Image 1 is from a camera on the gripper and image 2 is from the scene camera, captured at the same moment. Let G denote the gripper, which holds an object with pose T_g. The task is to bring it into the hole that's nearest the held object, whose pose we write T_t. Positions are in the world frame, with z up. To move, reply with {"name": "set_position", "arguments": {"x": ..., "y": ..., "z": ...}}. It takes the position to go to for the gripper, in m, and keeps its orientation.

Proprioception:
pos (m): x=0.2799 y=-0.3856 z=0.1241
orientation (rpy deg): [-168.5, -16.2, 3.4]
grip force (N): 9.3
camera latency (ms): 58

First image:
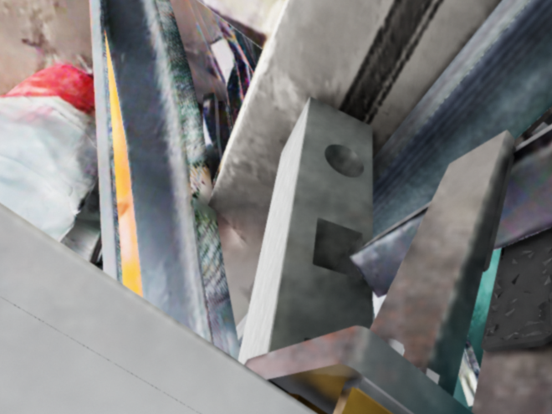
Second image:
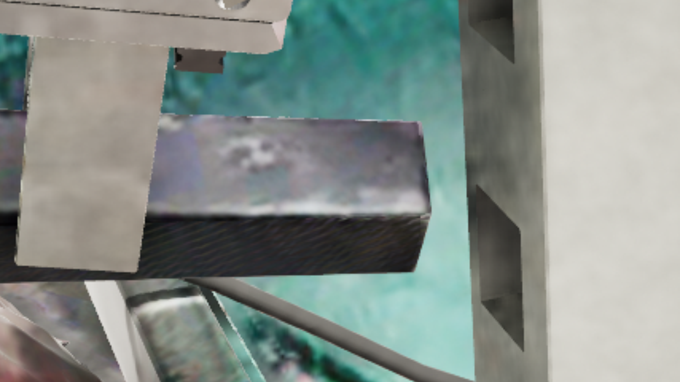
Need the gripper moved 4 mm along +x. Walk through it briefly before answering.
Now at x=0.2799 y=-0.3856 z=0.1241
Move by x=0.0040 y=0.0000 z=0.0000
x: 0.2799 + 0.0040 = 0.2839
y: -0.3856 + 0.0000 = -0.3856
z: 0.1241 + 0.0000 = 0.1241
Answer: {"name": "set_position", "arguments": {"x": 0.2839, "y": -0.3856, "z": 0.1241}}
